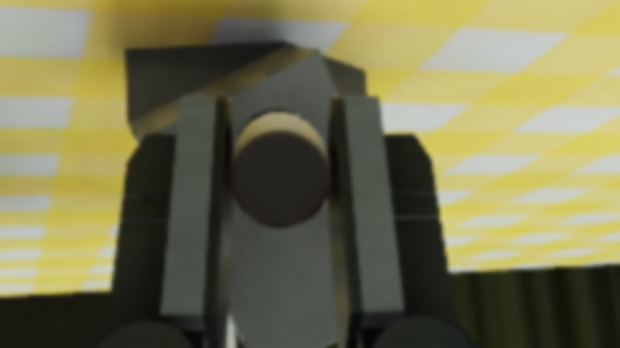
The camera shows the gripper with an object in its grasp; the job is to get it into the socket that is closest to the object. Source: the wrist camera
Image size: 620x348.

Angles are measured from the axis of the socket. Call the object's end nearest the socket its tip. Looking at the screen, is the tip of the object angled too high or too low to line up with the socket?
Too low
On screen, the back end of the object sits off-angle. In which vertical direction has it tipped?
Up
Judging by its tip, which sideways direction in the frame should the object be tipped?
Left
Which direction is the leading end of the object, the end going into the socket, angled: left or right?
right
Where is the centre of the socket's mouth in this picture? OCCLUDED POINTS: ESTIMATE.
[277, 150]
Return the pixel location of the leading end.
[279, 155]
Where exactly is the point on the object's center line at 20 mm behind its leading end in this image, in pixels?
[279, 163]
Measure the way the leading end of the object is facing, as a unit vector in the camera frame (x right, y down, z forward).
[-0.06, -0.09, 0.99]
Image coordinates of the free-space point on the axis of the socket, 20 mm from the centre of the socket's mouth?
[300, 164]
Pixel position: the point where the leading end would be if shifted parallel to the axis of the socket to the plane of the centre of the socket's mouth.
[260, 144]
